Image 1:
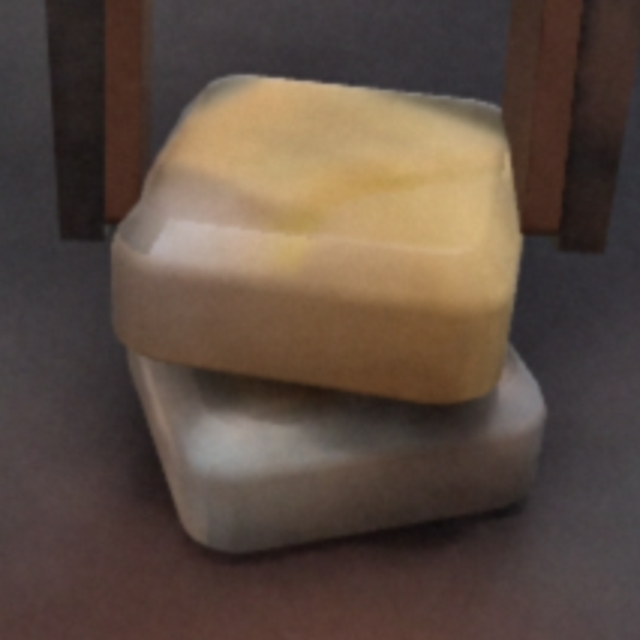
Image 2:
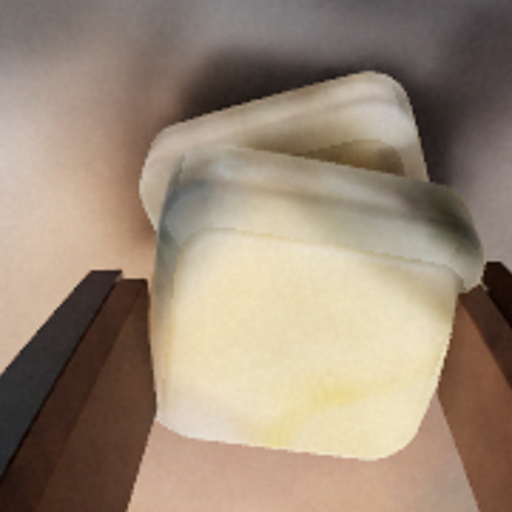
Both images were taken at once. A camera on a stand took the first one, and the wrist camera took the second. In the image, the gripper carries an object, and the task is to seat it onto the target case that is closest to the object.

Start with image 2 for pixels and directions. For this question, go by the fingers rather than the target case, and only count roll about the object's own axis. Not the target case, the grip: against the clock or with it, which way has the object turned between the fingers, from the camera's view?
with
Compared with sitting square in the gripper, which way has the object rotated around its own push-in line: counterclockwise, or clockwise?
It has rotated clockwise, by 12 degrees.
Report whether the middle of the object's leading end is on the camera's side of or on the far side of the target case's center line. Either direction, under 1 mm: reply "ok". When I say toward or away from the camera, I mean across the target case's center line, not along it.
ok
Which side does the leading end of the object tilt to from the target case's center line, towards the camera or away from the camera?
Away
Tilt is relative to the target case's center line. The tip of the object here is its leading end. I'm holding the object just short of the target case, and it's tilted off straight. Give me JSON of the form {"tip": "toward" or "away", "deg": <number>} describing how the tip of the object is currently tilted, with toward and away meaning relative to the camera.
{"tip": "away", "deg": 3}
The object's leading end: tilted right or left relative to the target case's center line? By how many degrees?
1° left
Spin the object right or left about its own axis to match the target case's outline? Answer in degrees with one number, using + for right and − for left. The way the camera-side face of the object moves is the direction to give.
-27
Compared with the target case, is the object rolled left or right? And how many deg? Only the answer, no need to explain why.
27° right
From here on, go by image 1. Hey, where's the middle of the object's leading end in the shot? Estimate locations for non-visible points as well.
[326, 283]
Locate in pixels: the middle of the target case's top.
[326, 309]
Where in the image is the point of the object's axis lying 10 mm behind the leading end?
[333, 187]
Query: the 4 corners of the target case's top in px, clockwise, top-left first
[136, 244], [422, 205], [542, 384], [210, 436]
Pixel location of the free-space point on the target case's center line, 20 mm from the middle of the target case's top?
[338, 120]
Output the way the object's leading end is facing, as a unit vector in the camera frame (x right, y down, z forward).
[0.01, 0.81, 0.58]
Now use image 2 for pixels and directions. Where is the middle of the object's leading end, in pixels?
[301, 284]
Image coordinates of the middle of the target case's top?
[302, 263]
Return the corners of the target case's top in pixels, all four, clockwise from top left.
[139, 193], [398, 125], [444, 327], [228, 374]
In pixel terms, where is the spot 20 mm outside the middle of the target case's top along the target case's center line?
[304, 382]
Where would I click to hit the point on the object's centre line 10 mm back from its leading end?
[303, 339]
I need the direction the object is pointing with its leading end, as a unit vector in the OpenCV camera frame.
[-0.04, -0.69, 0.72]
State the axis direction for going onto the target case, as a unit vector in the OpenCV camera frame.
[-0.03, -0.72, 0.69]
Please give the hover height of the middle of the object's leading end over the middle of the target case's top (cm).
0.34
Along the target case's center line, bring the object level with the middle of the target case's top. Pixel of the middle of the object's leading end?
[301, 267]
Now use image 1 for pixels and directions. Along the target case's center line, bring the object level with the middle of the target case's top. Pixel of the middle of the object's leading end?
[324, 313]
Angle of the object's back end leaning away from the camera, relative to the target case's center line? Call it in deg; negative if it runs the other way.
3
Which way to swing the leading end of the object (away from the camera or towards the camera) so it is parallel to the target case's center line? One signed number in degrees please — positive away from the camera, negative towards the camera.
3
